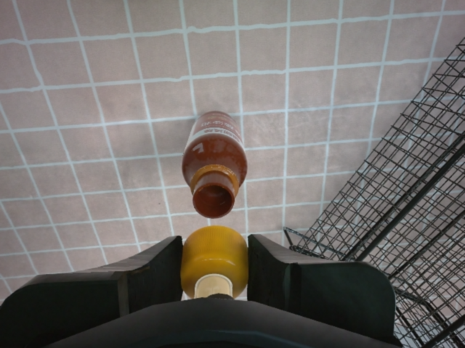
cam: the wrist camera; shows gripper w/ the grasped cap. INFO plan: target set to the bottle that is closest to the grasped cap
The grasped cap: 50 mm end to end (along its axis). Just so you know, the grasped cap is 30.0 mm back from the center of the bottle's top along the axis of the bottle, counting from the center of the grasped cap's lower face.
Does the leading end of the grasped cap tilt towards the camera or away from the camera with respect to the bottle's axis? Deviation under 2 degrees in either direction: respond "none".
none
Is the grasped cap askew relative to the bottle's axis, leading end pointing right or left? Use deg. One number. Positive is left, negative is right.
0
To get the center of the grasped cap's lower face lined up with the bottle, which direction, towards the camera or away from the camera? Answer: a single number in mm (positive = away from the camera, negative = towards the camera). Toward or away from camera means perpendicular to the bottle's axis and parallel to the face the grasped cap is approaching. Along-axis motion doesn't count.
-11
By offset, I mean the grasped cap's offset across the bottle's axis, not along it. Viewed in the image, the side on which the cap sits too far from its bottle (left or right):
Right
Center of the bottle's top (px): [213, 201]
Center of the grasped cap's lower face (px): [215, 251]
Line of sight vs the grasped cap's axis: 42 degrees
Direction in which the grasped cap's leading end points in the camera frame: [-0.05, -0.43, 0.90]
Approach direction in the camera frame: [-0.05, -0.42, 0.91]
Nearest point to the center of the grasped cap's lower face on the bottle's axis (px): [212, 233]
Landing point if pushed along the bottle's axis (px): [216, 216]
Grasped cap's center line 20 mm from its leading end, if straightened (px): [214, 283]
